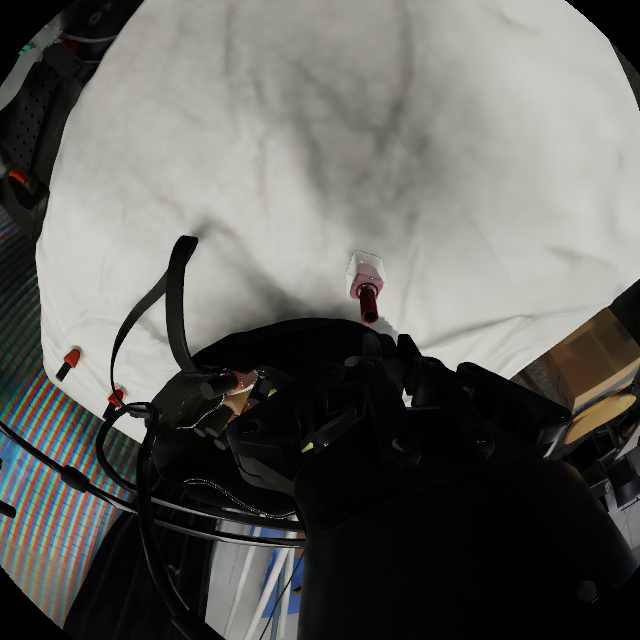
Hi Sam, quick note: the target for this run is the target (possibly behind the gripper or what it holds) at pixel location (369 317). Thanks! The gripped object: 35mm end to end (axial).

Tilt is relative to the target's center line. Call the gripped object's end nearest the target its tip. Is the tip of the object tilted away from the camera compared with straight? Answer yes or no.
yes

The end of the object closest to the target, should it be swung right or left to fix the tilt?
It should be swung right.

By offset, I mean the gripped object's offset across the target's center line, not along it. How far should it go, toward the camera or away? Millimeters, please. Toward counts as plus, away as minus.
+4 mm

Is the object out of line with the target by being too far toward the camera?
No

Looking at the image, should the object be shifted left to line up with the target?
Yes

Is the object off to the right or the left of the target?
It's off to the right.

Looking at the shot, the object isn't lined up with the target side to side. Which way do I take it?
Left
